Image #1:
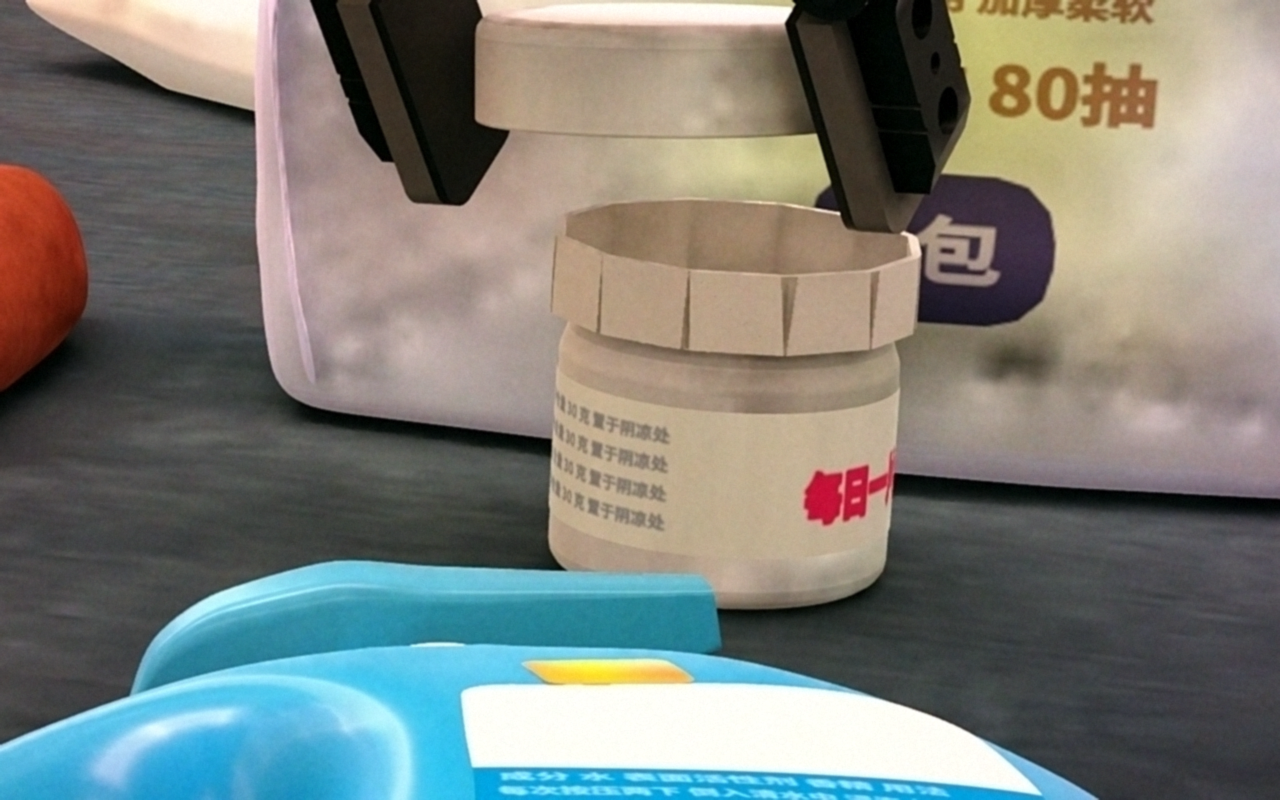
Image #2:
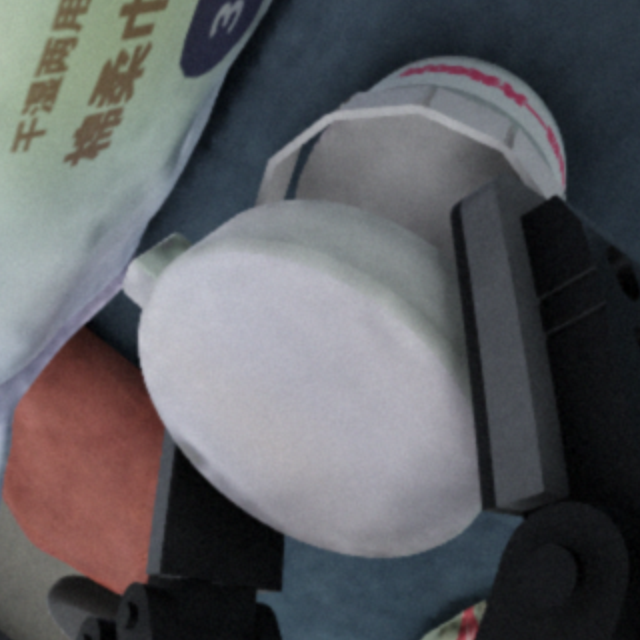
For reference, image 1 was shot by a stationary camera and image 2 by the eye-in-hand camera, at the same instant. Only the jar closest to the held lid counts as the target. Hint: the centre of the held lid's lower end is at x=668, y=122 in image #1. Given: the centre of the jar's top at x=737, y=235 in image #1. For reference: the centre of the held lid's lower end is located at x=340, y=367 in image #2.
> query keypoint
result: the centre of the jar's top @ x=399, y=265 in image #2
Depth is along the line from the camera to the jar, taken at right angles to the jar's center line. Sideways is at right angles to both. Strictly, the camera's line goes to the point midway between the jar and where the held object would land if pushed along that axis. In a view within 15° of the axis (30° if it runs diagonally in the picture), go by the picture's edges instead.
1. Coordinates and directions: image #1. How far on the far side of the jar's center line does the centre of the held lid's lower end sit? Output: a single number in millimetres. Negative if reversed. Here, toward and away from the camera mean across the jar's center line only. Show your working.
Image #1: leading end at x=668, y=122, jar at x=737, y=235
Image #2: leading end at x=340, y=367, jar at x=399, y=265
Let g be the gap along the axis, d the offset away from image #1's camera, and s the offset to the right in image #1
s ≈ -10.3 mm
In image #1 it looks 14.8 mm out along the axis: 0.98 g + 0.2 d = 14.8
In image #2 it looks 0.0 mm across the axis (right is positive): -1.0 d - 0.04 s = 0.0
Solving: g = 15.0 mm, d = 0.4 mm
Answer: +0.4
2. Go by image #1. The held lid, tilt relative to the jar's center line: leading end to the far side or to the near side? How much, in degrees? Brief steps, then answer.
If it were straight, the held lid would be seen about 80° from end-on
It's seen about 85° from end-on
Its rear end leans 85 - 80 = 5° to the far side, so its leading end points to the near side
Answer: Near side, 5°
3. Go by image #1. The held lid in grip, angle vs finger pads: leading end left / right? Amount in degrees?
0°
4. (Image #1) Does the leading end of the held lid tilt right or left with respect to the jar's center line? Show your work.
Leading end at x=668, y=122
10 mm back along its center line: x=669, y=48
If it were straight, that would be at x=673, y=49
The difference has a component of 3.9 px left
At about 7.38 px/mm, that's 3.9 / 7.38 = 0.5 mm
Its rear end leans asin(0.5 / 10) = 3° that way, so its leading end points right
Answer: Right
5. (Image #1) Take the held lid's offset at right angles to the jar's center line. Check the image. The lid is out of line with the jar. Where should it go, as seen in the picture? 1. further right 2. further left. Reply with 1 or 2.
1
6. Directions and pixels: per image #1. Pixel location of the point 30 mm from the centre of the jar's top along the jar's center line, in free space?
x=751, y=18
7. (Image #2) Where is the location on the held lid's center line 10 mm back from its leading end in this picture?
x=307, y=410
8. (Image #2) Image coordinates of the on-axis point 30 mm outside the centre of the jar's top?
x=329, y=387
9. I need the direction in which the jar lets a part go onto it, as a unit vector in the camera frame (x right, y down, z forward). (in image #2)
[0.38, -0.34, 0.86]
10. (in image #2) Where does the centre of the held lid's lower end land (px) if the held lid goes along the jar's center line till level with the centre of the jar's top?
x=372, y=312
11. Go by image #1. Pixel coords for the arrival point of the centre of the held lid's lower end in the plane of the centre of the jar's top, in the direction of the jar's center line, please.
x=662, y=230
